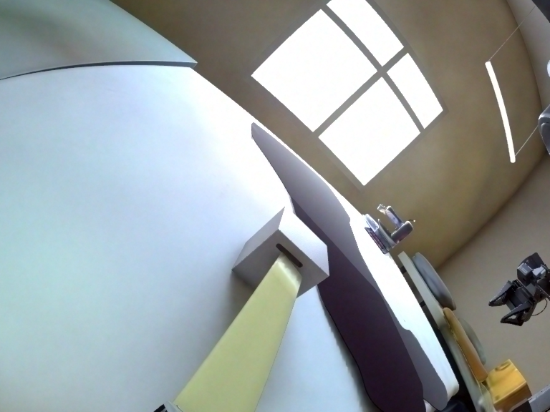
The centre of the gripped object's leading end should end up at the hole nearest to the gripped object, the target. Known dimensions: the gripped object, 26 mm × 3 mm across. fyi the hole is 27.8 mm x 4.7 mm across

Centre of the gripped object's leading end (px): x=291, y=265
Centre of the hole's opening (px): x=289, y=255
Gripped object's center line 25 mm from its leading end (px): x=285, y=278
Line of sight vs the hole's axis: 32 deg
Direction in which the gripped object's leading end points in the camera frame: [0.23, -0.12, 0.97]
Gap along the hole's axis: 4.9 mm
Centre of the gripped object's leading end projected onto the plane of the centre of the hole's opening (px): x=292, y=262
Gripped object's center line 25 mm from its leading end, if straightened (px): x=288, y=285

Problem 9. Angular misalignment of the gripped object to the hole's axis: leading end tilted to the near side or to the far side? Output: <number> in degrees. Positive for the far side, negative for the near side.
12

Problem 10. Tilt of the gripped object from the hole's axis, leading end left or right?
Right

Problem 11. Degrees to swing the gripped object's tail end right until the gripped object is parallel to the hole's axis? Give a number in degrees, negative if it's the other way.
6

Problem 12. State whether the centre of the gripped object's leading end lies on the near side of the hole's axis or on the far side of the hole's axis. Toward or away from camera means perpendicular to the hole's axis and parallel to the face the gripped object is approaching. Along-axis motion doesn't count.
Far side

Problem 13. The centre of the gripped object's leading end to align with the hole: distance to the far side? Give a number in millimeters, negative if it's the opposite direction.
-5.8

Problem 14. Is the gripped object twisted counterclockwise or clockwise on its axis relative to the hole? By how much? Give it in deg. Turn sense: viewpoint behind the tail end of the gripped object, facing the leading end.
5 deg clockwise

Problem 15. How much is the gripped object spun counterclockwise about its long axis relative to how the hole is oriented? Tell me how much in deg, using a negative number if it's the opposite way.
-5
